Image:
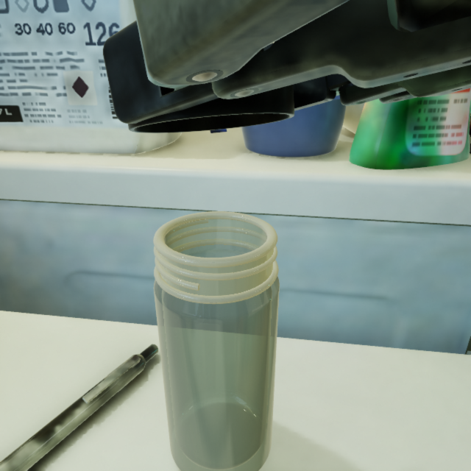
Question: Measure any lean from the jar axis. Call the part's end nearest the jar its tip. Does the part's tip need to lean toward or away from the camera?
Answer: It needs to lean away from the camera.
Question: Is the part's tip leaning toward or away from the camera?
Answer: It's leaning toward the camera.
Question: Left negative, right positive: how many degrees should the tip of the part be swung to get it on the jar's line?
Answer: -4.0°
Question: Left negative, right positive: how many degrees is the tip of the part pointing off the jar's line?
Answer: 4.0°
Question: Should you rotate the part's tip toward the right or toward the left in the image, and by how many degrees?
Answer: Toward the left, 4.0°
